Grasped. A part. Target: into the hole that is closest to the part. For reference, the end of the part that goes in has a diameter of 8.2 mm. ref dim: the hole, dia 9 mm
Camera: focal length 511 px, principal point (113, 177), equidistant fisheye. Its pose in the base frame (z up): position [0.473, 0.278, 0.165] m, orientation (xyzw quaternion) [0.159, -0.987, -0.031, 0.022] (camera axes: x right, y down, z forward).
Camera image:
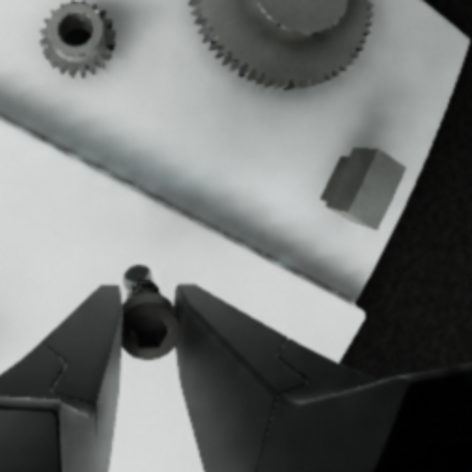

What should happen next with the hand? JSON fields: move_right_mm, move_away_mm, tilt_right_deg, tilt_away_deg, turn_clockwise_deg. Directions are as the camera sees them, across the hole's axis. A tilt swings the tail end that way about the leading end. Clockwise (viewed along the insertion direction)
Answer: {"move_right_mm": -0.1, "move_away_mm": 1.9, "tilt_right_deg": 2, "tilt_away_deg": 2, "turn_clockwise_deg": 0}

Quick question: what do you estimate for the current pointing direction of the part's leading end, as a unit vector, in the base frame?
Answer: [-0.05, 0.01, -1.00]

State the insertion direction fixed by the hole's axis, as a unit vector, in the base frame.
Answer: [0.00, 0.00, -1.00]

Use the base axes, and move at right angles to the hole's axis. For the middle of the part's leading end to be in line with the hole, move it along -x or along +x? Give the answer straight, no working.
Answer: -x

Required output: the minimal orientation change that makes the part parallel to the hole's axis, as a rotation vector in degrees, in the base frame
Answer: [0, -3, 0]

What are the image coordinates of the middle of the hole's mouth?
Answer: (138, 279)

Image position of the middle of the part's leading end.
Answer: (143, 294)

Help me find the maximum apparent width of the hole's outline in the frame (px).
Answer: 31

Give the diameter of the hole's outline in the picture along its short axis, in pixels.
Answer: 29

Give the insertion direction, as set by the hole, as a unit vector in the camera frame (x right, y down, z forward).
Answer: [-0.03, -0.07, 1.00]

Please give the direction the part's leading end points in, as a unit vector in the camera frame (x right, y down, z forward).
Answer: [0.02, -0.05, 1.00]

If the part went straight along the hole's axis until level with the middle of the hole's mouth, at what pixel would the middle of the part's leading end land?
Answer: (137, 273)

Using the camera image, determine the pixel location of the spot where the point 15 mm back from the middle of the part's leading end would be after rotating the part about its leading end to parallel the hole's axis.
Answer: (149, 313)
